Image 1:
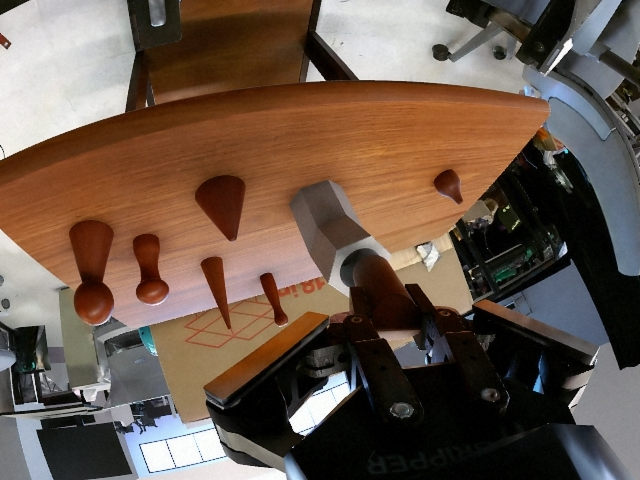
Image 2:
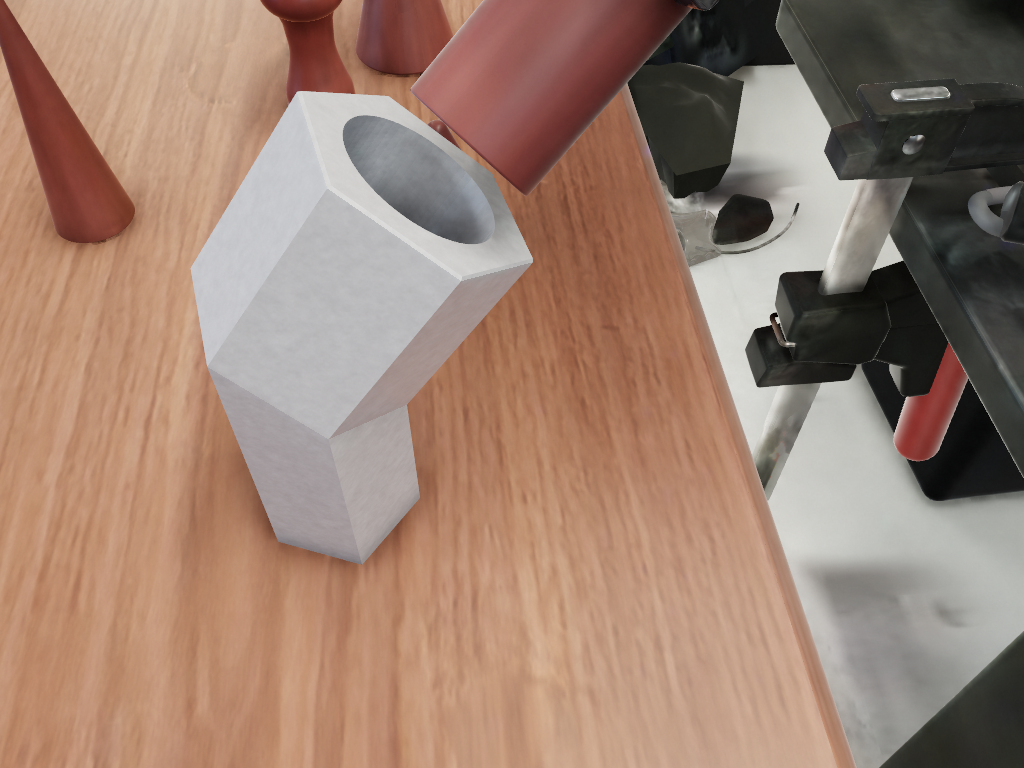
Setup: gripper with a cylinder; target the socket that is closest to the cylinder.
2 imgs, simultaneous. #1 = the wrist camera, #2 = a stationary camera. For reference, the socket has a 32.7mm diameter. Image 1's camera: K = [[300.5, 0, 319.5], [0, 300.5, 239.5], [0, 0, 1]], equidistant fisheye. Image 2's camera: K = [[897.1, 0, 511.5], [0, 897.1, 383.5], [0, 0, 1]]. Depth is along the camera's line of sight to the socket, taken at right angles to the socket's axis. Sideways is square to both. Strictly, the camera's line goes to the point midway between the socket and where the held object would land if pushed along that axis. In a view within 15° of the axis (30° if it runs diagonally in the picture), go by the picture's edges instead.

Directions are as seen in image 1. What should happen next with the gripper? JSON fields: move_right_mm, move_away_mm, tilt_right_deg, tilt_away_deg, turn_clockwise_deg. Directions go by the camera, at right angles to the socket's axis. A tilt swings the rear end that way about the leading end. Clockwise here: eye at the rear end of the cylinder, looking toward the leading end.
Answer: {"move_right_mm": -3.7, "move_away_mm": -0.3, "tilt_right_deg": 8, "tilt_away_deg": 20, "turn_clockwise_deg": 0}
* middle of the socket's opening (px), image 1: (360, 268)
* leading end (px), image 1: (372, 273)
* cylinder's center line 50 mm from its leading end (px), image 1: (386, 306)
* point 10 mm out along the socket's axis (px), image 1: (367, 275)
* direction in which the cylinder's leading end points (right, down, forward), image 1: [0.01, -0.25, 0.97]
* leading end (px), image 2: (468, 144)
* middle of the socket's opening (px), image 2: (422, 178)
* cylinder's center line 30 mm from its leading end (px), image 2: (586, 6)
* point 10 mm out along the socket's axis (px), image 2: (453, 136)
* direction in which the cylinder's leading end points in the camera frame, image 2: [-0.66, 0.73, 0.17]
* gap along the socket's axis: 11.5 mm
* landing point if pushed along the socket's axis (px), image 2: (432, 193)
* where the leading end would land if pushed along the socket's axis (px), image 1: (365, 265)

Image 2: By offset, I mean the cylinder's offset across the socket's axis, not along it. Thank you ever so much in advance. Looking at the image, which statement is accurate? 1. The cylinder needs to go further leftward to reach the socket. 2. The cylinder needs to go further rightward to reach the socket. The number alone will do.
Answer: 1

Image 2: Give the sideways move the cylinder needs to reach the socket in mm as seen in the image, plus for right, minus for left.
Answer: -3.0 mm
